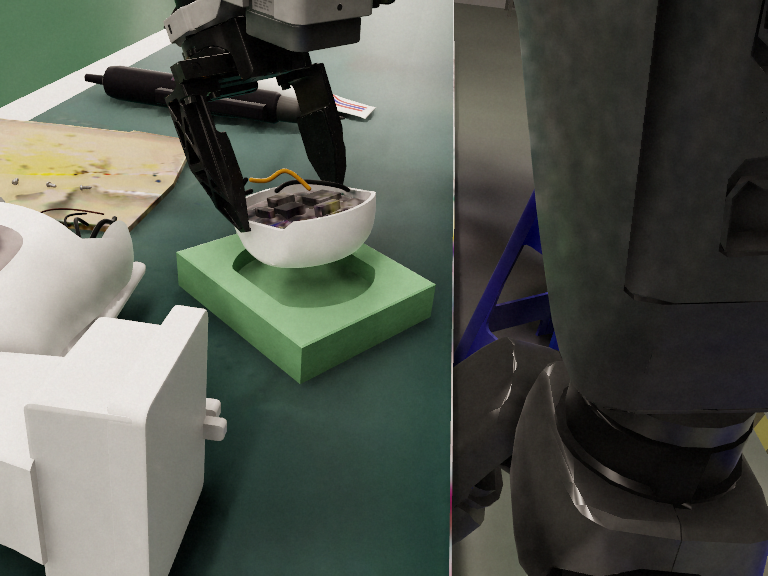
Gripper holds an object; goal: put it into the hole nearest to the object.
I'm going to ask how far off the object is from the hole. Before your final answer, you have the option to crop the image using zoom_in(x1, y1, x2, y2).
zoom_in(220, 80, 460, 320)
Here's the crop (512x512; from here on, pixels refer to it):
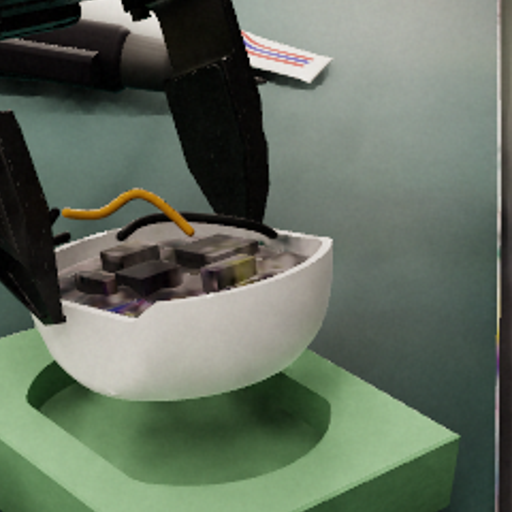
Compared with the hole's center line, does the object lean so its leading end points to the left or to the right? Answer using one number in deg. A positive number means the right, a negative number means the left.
+11
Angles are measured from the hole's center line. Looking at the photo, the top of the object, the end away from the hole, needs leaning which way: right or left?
right
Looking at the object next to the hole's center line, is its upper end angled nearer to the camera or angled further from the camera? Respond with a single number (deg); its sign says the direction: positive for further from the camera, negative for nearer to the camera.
+9
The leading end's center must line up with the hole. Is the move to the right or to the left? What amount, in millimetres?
2.5 mm left
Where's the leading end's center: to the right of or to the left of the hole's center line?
right
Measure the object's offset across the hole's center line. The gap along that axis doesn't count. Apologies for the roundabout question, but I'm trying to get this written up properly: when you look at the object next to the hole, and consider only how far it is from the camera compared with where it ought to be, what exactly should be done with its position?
Move it closer to the camera
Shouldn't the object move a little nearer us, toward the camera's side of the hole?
Yes
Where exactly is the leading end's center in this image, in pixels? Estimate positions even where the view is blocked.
(192, 358)
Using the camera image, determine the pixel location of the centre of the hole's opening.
(181, 401)
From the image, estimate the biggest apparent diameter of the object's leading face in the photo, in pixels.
232
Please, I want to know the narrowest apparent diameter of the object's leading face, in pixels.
77
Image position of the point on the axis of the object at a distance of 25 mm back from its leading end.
(178, 269)
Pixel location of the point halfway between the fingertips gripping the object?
(157, 288)
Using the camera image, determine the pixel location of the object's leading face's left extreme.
(76, 373)
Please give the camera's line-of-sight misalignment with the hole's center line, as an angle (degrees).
60
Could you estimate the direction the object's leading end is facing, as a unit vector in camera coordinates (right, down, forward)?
[0.10, 0.91, 0.40]
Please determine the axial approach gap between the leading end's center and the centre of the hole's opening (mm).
11.2
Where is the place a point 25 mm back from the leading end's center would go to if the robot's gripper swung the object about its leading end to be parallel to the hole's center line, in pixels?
(196, 274)
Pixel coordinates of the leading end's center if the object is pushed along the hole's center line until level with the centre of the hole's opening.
(190, 394)
